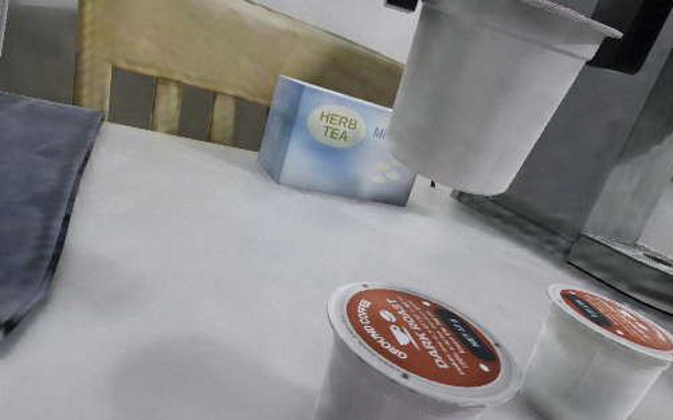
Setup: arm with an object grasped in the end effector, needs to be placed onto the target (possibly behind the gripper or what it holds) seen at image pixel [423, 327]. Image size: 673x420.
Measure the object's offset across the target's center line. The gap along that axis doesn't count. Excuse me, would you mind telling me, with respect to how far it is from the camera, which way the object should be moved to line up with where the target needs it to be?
Nearer the camera

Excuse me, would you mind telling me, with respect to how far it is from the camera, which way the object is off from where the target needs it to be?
Too far from the camera

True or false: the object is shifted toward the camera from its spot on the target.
False

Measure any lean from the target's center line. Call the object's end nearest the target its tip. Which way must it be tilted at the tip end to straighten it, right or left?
right

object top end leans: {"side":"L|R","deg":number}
{"side":"R","deg":3}

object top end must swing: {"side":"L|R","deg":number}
{"side":"L","deg":3}

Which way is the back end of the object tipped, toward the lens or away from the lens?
Toward the lens

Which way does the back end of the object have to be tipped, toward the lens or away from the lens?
Away from the lens

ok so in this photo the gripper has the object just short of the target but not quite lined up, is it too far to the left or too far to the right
too far to the left
